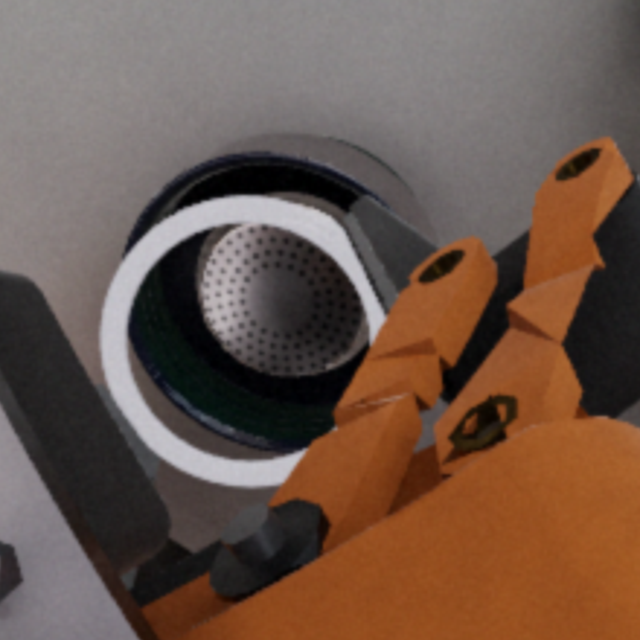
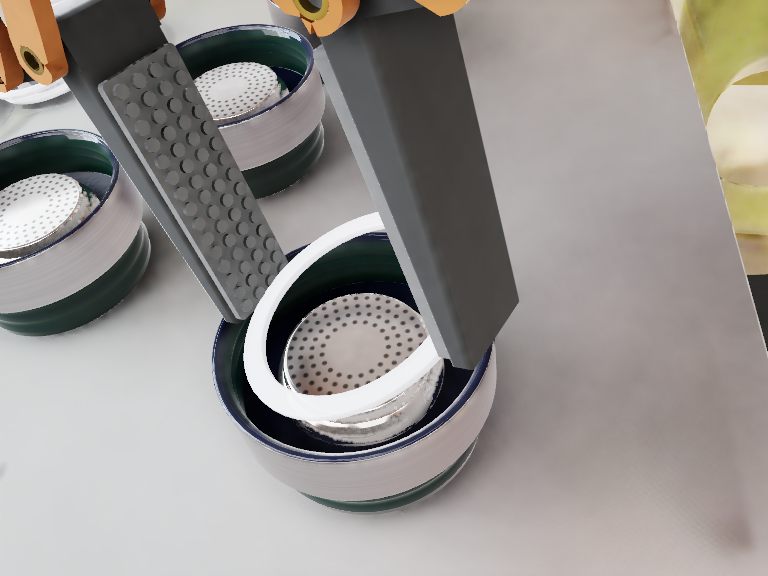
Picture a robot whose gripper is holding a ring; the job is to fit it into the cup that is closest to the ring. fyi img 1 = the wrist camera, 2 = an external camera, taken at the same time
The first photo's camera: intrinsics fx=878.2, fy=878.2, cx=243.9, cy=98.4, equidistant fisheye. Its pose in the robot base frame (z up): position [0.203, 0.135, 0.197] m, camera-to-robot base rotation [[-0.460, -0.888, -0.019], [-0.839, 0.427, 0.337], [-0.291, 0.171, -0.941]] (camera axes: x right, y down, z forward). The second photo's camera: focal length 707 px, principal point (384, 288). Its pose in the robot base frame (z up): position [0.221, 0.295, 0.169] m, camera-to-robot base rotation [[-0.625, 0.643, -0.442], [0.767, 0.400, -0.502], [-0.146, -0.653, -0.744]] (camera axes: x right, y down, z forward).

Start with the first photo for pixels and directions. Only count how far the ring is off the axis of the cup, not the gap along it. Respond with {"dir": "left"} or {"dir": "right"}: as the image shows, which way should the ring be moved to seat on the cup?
{"dir": "right"}
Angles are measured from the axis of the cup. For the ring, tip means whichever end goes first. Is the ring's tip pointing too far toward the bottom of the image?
Yes
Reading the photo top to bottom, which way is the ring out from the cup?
Toward the bottom
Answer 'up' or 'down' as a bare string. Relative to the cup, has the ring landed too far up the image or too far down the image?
down
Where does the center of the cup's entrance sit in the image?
(271, 313)
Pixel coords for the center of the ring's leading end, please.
(246, 344)
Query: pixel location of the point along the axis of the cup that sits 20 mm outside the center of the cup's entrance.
(242, 355)
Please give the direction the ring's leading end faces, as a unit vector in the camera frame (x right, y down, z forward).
[0.13, 0.10, 0.99]
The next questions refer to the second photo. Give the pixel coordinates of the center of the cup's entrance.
(350, 331)
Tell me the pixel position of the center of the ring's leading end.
(356, 307)
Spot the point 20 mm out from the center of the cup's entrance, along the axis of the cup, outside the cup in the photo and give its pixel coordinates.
(333, 276)
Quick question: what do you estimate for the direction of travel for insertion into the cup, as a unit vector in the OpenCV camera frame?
[0.15, 0.65, 0.74]
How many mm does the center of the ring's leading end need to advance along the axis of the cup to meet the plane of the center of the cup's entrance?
9.9 mm
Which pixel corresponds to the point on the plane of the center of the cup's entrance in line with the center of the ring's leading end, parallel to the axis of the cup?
(363, 333)
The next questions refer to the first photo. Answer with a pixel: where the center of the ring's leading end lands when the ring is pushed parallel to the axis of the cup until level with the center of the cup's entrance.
(260, 324)
